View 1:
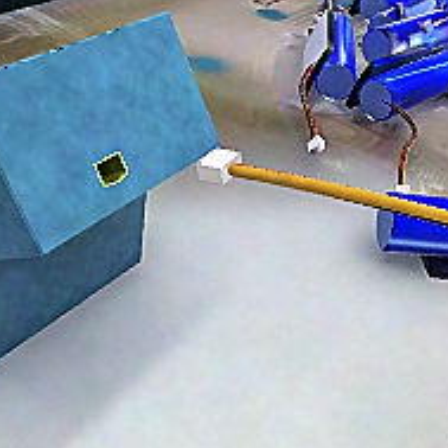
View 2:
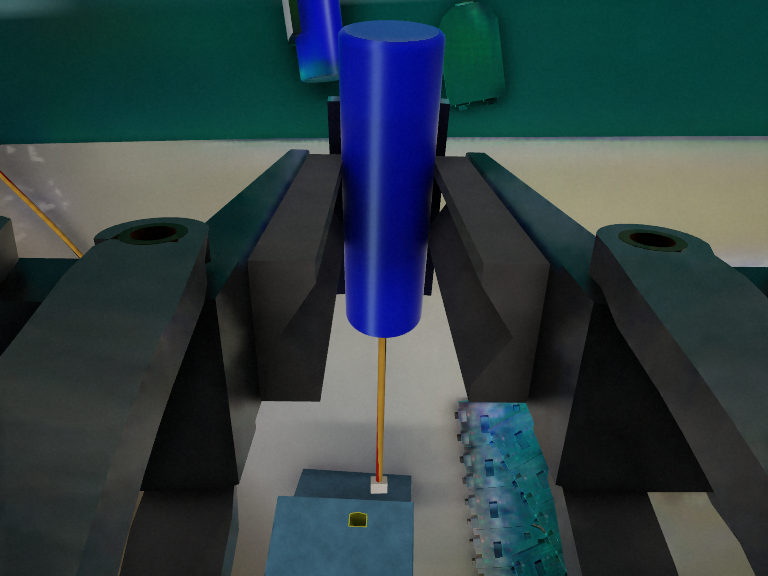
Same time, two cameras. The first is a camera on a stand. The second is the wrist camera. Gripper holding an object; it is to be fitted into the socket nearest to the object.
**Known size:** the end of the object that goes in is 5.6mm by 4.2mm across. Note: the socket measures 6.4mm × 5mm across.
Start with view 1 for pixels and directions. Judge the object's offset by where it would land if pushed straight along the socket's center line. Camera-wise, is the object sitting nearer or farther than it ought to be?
nearer

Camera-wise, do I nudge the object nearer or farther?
farther

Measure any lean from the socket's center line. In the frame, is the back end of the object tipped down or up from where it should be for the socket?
down

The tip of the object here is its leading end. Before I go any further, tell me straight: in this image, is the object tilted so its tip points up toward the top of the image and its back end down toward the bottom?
Yes

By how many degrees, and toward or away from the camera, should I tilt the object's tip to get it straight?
3.0 degrees, away from the camera.

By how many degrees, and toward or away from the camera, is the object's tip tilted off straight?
3.0 degrees, toward the camera.

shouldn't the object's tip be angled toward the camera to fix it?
no

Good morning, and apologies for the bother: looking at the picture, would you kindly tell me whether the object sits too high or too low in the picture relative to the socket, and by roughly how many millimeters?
Too low, by 2.2 mm

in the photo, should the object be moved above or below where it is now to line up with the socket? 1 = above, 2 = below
1
